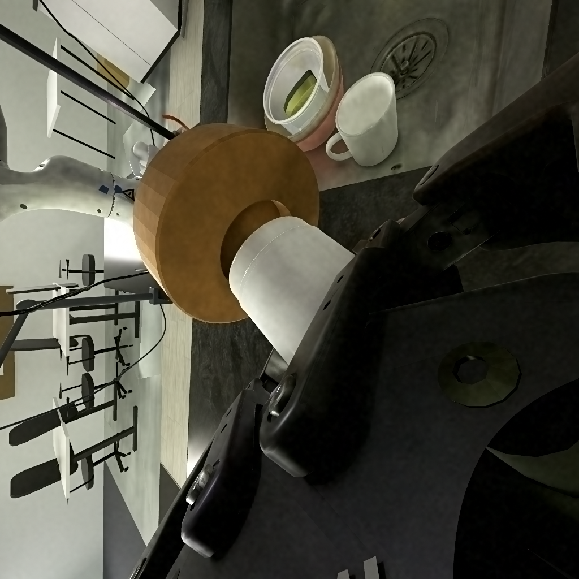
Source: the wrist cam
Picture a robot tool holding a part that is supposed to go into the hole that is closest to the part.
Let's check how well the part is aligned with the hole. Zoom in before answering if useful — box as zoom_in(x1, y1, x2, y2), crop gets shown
zoom_in(120, 90, 360, 330)
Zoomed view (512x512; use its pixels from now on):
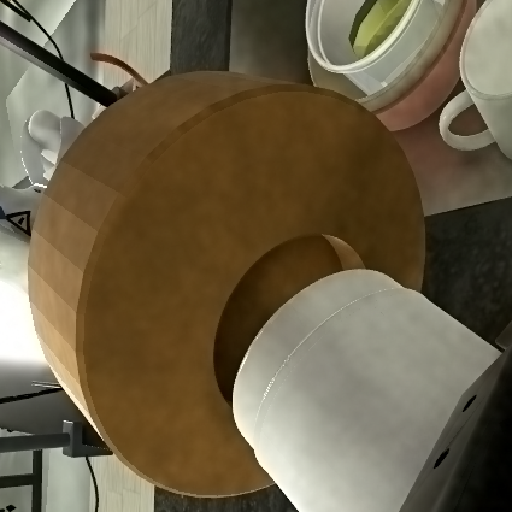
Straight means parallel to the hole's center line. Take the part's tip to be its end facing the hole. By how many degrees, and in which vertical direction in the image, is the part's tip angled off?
9° up
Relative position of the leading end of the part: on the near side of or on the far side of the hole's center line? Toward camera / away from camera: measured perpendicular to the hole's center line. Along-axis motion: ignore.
Near side
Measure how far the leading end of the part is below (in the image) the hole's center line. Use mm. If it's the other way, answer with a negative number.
3.8
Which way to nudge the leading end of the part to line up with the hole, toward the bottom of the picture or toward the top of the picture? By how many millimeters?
3.8 mm up
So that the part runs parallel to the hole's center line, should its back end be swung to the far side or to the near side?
Near side
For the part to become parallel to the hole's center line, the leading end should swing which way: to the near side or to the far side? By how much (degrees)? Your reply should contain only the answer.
3° to the far side
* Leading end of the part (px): (323, 364)
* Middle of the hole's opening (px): (303, 338)
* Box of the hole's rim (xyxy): [214, 234, 371, 423]
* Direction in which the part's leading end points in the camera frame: [-0.65, -0.64, 0.40]
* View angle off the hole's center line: 48°
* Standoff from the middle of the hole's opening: 18.0 mm
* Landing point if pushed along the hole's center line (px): (288, 341)
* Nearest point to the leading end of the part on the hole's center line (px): (338, 360)
